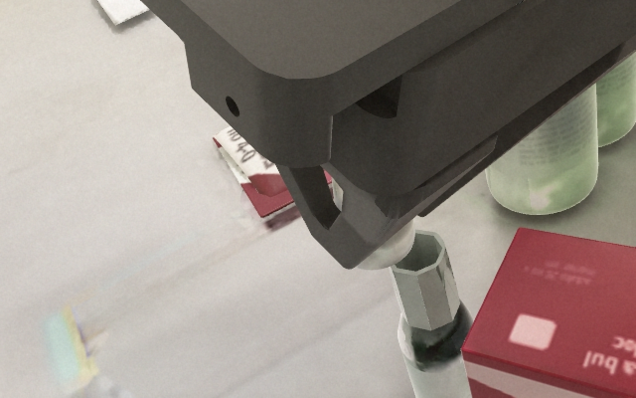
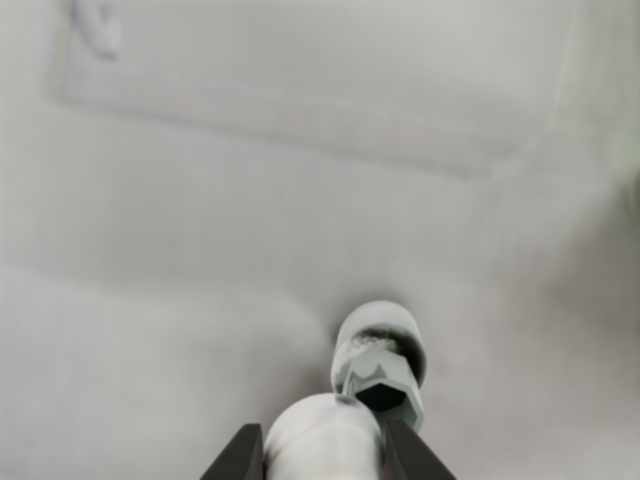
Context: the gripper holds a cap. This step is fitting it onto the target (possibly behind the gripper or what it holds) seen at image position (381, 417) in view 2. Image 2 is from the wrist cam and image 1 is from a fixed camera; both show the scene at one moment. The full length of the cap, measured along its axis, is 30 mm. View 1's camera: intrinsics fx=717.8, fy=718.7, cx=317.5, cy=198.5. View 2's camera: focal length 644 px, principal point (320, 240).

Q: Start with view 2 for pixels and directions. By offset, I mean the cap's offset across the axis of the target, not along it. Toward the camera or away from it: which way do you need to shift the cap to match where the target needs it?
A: Toward
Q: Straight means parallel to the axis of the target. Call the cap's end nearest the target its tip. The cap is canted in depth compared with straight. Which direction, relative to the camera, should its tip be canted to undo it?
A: Away from the camera
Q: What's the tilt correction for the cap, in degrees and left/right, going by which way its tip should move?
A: 6° right
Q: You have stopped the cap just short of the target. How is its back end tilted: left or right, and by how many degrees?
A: Right, 6°
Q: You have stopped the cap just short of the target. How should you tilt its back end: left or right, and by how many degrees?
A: Left, 6°
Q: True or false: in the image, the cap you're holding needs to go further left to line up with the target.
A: False
